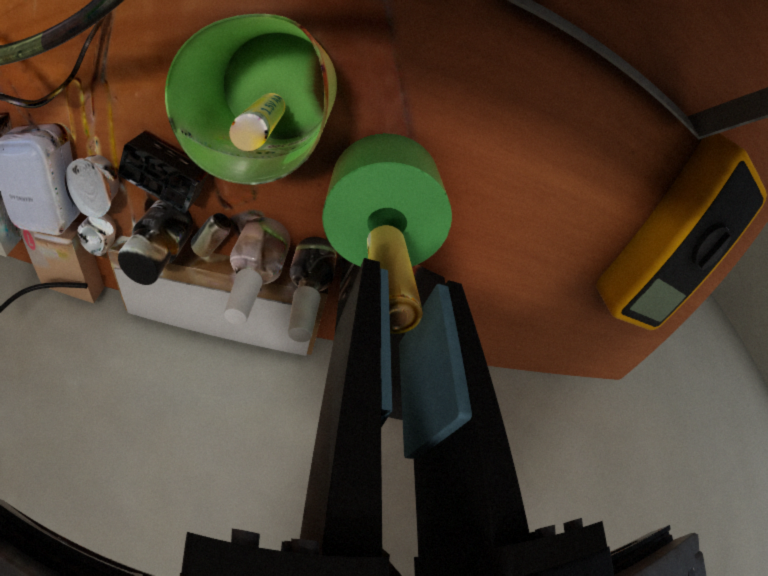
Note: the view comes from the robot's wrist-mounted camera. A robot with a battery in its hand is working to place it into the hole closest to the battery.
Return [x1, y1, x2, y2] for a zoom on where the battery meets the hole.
[260, 140, 510, 390]
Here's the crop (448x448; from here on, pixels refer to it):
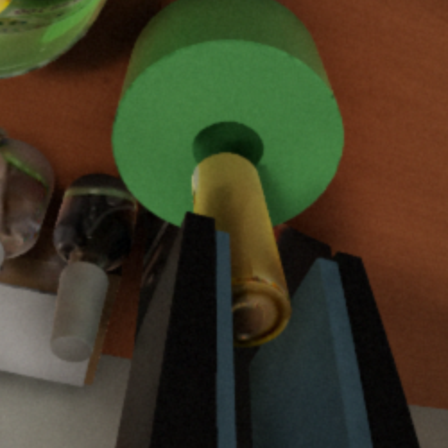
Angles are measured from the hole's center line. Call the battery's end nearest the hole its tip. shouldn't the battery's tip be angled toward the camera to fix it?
yes
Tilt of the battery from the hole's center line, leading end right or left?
left
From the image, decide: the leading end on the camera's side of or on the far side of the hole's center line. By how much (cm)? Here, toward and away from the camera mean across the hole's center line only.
camera's side, 0.38 cm
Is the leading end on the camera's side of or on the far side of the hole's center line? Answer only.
camera's side
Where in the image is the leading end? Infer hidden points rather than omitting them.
[225, 178]
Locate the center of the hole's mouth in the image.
[228, 148]
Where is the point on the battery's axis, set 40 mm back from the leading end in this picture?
[242, 296]
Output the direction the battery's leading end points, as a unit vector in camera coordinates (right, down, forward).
[-0.06, -0.58, 0.81]
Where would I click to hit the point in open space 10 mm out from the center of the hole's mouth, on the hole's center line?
[229, 172]
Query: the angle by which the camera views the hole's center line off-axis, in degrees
33°
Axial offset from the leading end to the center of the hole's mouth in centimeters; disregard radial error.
1.76 cm
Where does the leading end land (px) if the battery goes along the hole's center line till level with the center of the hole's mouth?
[223, 135]
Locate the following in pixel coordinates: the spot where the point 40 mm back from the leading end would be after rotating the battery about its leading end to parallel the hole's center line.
[230, 321]
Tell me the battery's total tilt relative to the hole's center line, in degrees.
9°
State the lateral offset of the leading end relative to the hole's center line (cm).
0.39 cm
